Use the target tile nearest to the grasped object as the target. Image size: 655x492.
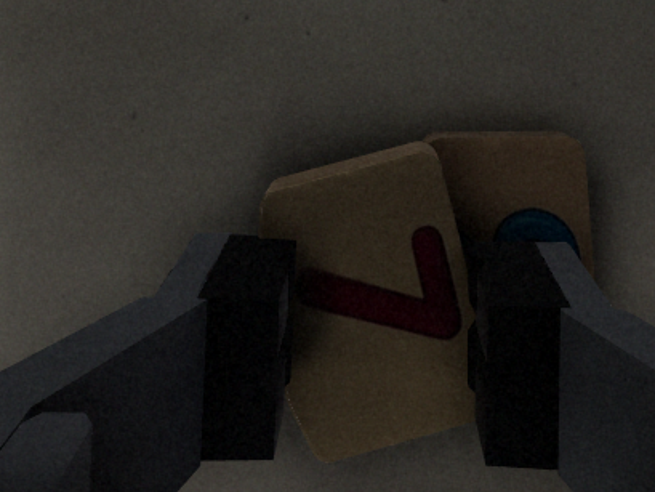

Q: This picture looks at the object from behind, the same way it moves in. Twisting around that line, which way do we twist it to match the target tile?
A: Clockwise.

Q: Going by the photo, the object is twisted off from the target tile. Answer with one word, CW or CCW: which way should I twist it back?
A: CW

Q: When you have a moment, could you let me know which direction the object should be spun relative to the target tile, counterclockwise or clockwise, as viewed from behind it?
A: Clockwise

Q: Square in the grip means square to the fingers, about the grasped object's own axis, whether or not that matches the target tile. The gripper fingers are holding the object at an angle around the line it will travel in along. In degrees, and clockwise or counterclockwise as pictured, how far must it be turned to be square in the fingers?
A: 16 degrees, clockwise

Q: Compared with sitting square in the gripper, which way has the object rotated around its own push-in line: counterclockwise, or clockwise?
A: It has rotated counterclockwise, by 16 degrees.

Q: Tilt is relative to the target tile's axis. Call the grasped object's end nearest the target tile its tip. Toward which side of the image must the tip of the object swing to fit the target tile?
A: Left

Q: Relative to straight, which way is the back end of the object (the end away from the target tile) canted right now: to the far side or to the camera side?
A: Far side

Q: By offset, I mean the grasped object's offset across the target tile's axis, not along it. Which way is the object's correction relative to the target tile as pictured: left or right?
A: Right

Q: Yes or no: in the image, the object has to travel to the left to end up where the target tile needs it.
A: No
